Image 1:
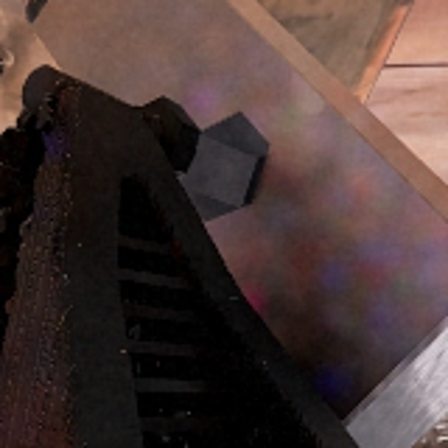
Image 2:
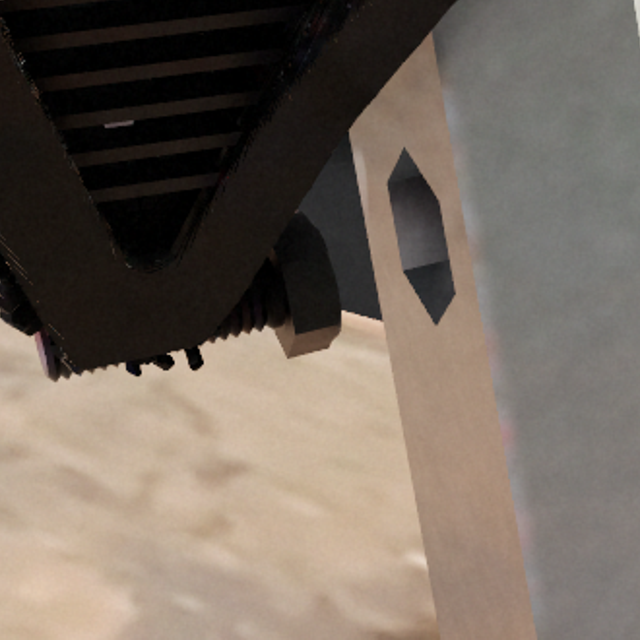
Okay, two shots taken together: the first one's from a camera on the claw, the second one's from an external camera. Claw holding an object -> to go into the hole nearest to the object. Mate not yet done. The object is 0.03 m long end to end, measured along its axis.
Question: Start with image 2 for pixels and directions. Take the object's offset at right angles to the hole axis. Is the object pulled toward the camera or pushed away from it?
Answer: pulled
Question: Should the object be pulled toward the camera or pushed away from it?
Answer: pushed
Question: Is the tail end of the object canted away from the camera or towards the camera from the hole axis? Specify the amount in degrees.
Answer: 2° away
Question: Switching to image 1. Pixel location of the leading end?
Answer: [169, 148]
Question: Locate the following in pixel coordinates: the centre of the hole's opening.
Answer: [223, 166]
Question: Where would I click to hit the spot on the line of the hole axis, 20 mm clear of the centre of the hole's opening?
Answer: [144, 135]
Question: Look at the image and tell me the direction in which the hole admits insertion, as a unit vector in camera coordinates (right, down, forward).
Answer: [0.73, 0.28, 0.63]
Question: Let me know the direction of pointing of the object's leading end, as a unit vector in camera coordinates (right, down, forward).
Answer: [0.71, 0.31, 0.63]
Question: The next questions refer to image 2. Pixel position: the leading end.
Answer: [322, 278]
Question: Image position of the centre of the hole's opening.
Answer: [420, 237]
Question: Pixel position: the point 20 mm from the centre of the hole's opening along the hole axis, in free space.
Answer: [241, 279]
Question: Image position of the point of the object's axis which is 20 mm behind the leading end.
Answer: [137, 323]
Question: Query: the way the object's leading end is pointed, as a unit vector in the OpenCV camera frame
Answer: [0.92, -0.22, 0.31]
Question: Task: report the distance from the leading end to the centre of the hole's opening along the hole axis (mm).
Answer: 11.7
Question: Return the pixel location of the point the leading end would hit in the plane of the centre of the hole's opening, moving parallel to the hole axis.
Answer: [426, 253]
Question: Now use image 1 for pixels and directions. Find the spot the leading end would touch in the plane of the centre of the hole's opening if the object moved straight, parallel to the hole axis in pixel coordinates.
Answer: [214, 165]
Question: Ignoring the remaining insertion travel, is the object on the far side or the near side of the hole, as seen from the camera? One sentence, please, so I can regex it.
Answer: It is on the far side.
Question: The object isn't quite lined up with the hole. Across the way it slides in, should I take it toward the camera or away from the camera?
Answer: toward
